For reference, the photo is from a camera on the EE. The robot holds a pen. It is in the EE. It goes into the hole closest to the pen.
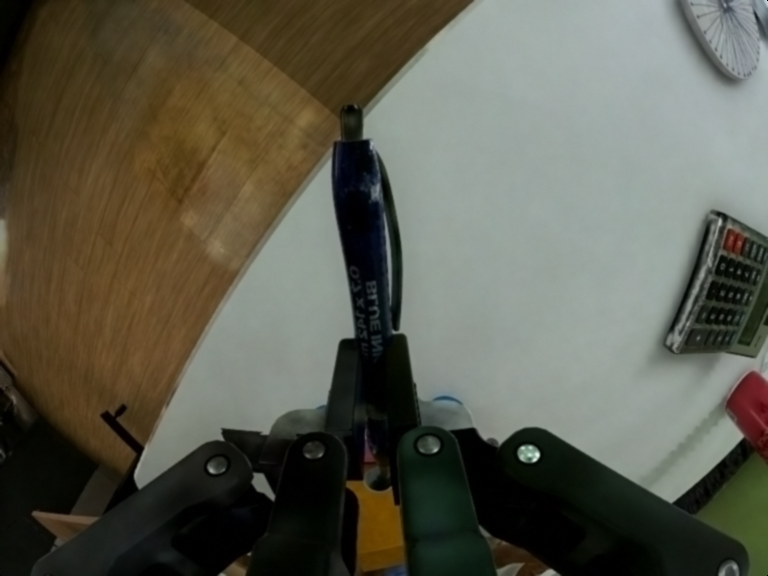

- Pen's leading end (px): (386, 476)
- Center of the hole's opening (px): (379, 479)
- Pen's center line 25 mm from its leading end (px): (383, 448)
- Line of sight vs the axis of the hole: 32°
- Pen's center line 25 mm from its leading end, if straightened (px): (383, 444)
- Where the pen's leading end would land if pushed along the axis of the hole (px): (386, 481)
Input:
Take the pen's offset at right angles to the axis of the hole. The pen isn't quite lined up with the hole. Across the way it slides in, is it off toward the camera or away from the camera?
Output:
toward
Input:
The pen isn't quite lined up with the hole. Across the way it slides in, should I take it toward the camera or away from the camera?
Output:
away
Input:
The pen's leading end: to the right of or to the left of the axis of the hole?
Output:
Right
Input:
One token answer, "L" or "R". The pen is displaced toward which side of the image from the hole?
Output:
R
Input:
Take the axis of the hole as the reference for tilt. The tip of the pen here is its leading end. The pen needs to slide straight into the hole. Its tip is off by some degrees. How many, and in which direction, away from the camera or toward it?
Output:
4 degrees, away from the camera.
